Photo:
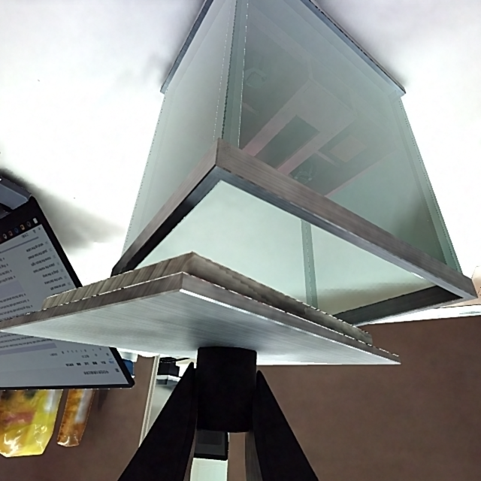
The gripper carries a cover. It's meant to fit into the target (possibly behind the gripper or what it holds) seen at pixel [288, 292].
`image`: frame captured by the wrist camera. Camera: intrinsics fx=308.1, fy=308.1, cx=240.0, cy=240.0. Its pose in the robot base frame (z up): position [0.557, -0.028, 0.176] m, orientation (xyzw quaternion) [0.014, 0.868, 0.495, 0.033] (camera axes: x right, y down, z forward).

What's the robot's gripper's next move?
Swing the cover's back end 4.8° toward the viewer, pivoting on its leading end. Roll it 16.1° anticlockwise, as seen from its back end. Shift the cover 22.3 mm to the right and 2.4 mm away from the viewer. Then push it straight in.

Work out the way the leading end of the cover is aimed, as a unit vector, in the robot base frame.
[-0.01, -0.08, -1.00]

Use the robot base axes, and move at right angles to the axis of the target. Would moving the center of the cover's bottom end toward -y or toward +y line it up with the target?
+y
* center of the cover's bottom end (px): [229, 317]
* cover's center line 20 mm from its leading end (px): [225, 377]
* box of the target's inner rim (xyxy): [119, 181, 462, 334]
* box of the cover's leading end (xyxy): [43, 248, 372, 341]
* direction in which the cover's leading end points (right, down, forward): [0.05, -0.90, 0.43]
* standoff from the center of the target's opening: 11.3 mm
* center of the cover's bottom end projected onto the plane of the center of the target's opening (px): [230, 288]
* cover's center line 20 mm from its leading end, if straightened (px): [225, 376]
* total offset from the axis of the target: 22.5 mm
